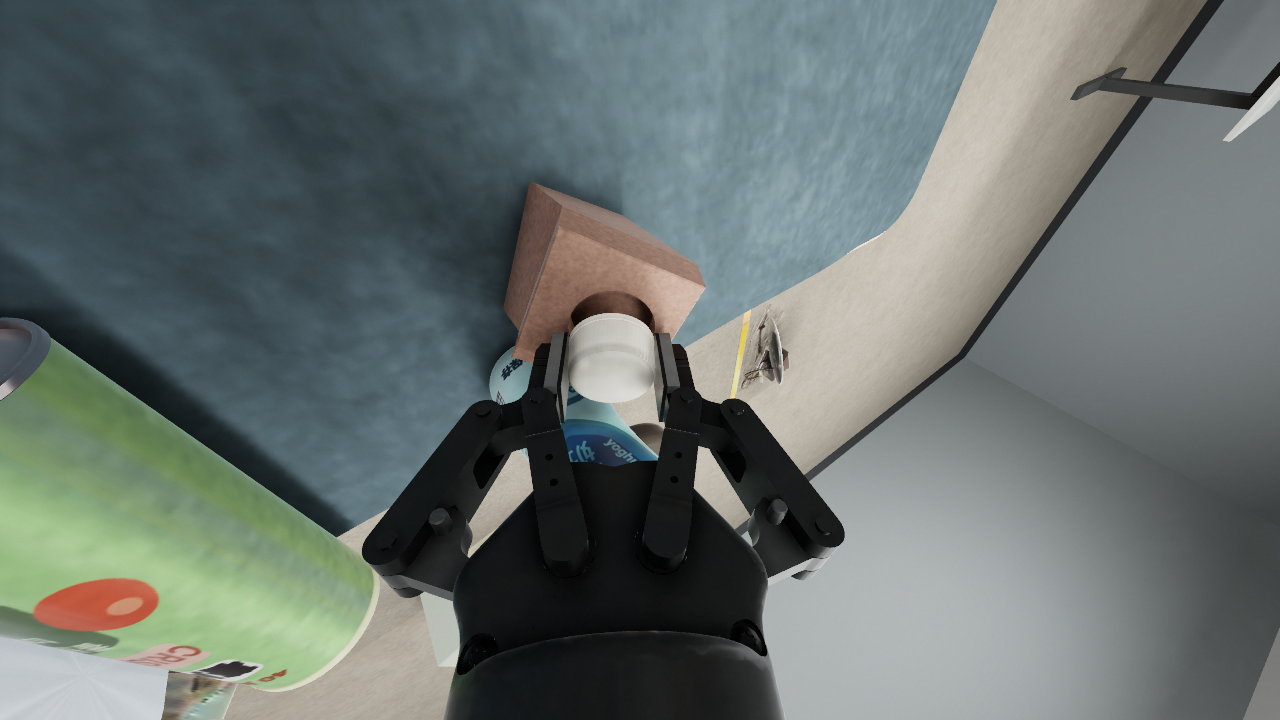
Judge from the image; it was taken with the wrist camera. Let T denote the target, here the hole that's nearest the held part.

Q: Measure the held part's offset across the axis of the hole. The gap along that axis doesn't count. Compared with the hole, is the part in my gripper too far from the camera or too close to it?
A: It's too far from the camera.
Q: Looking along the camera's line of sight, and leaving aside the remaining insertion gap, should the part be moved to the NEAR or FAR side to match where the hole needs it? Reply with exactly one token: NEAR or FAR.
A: NEAR
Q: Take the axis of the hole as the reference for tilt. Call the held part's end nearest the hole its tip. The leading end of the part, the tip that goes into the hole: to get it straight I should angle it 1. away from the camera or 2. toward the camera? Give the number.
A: 1
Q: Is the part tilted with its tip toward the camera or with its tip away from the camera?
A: It's tilted 10° with its tip toward the camera.
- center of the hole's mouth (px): x=612, y=328
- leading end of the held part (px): x=611, y=344
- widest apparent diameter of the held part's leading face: 85 px
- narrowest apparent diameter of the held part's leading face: 58 px
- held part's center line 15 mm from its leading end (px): x=611, y=368
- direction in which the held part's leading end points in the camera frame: [-0.05, -0.76, 0.65]
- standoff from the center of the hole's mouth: 6.1 mm
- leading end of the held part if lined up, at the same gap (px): x=612, y=336
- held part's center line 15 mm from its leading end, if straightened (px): x=612, y=364
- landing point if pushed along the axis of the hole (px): x=611, y=336
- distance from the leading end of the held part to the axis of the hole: 4.5 mm
